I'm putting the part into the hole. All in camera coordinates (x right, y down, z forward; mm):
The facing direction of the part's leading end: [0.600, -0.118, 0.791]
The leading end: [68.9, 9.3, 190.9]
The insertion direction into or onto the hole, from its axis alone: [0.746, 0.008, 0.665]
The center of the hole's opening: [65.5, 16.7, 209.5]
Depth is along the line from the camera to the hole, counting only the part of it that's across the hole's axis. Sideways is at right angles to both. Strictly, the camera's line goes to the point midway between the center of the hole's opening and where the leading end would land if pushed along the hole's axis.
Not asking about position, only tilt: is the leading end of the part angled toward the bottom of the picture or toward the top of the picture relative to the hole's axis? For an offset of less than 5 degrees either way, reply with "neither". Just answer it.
up

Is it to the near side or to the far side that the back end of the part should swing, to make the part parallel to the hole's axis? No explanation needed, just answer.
far side

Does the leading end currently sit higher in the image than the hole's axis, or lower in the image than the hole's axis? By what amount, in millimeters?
higher, 5.5 mm

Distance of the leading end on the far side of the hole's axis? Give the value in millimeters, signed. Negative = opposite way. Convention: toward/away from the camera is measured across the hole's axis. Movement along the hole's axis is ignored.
-16.8
